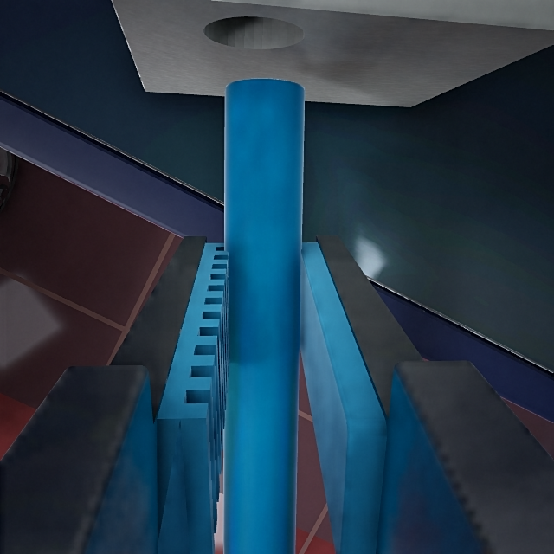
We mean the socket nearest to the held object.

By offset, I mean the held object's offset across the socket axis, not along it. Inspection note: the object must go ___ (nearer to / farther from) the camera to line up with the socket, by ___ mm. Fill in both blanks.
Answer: Nearer to, 3.0 mm
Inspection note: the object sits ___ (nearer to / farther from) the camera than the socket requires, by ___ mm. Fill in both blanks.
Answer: Farther from, 3.0 mm
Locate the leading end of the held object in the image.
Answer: (265, 87)
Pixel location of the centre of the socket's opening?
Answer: (254, 34)
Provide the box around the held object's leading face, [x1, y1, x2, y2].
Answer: [224, 77, 304, 95]
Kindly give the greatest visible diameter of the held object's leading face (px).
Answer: 80 px
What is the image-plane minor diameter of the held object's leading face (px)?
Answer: 18 px
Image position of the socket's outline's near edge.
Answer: (254, 16)
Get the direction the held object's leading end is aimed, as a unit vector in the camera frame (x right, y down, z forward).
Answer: [0.02, -0.99, -0.12]
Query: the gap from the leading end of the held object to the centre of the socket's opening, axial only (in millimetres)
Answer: 6.6 mm
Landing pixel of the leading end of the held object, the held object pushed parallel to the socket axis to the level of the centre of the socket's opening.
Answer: (266, 41)
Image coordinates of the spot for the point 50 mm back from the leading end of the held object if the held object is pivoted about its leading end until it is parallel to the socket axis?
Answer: (258, 407)
